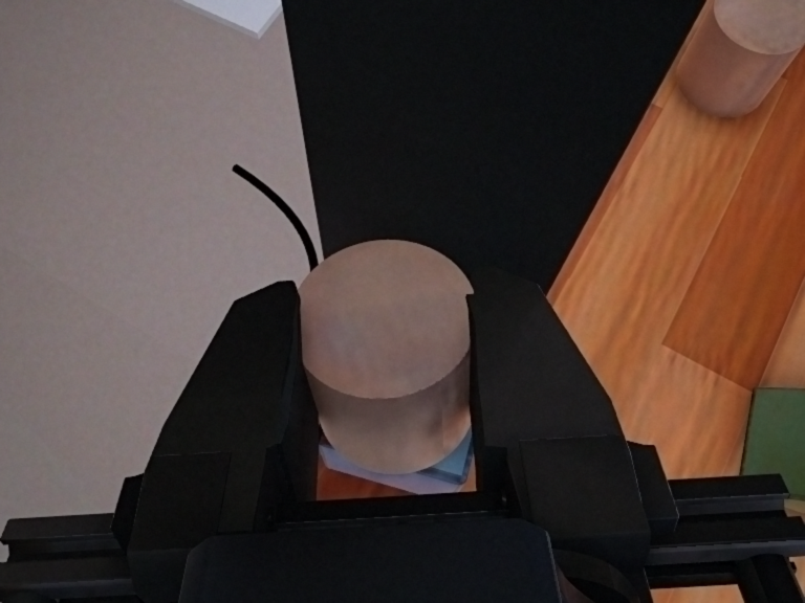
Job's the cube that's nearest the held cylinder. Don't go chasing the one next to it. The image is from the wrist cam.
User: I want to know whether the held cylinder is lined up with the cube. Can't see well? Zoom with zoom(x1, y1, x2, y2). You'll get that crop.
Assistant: zoom(180, 163, 620, 603)
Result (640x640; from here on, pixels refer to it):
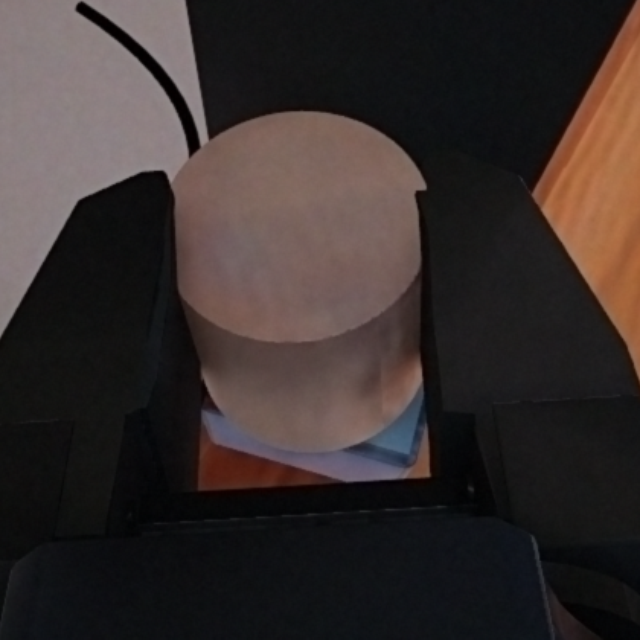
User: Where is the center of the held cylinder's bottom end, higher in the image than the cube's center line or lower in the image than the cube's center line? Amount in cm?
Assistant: Lower, 0.38 cm
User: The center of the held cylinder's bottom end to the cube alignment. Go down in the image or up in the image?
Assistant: Up
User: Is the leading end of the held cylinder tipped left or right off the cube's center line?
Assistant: Right
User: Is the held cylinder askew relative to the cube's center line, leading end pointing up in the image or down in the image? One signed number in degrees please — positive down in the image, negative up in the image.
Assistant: 12
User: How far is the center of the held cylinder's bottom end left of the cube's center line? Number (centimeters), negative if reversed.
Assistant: 0.28
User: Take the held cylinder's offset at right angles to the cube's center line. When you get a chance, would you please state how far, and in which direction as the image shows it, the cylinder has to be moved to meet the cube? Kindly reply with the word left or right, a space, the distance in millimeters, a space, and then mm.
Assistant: right 2.8 mm
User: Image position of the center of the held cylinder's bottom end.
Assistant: (314, 344)
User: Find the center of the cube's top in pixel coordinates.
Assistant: (333, 329)
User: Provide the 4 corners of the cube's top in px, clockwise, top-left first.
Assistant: (258, 201), (467, 257), (416, 469), (191, 405)
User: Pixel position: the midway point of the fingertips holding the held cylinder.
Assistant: (301, 232)
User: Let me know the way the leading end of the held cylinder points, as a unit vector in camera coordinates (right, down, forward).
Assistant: [0.06, 0.56, 0.83]
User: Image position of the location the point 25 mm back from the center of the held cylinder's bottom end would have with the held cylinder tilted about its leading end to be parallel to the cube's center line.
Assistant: (318, 285)
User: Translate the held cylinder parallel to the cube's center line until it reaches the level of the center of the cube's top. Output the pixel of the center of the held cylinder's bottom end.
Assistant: (313, 356)
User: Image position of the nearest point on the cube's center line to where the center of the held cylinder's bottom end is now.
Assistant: (335, 316)
